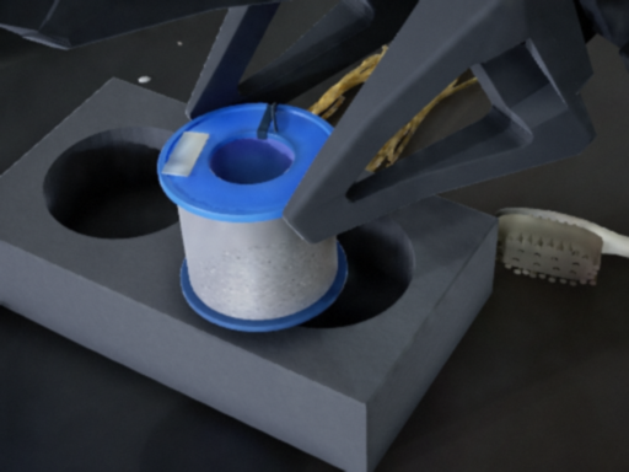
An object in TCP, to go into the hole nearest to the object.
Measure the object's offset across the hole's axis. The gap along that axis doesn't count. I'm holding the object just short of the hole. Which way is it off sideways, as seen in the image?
Left.
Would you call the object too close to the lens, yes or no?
Yes
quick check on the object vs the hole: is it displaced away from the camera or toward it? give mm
toward the camera, 7 mm
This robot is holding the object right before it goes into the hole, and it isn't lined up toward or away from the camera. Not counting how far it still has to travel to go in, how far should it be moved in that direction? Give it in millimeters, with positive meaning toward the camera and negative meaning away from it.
-7 mm
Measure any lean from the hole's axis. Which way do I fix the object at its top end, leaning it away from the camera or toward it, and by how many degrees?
Toward the camera, 4°
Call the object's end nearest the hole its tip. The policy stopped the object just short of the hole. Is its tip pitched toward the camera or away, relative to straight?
Its tip is pitched toward the camera.
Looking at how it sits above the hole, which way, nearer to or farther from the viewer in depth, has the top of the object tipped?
Away from the viewer
